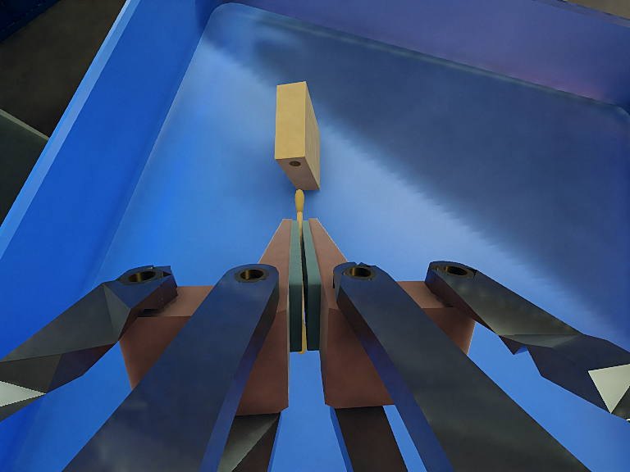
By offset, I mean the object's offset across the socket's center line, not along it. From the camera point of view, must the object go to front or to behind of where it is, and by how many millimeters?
To front, 4 mm

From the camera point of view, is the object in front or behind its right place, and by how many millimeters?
Behind, 4 mm

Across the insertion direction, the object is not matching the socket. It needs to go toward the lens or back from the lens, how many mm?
Toward the lens, 4 mm.

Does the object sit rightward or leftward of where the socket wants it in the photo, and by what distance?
Rightward, 3 mm

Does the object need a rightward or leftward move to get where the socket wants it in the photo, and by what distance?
Leftward, 3 mm

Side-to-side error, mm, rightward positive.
3 mm

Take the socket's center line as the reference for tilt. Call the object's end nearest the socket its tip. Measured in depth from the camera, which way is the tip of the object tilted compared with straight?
Away from the camera
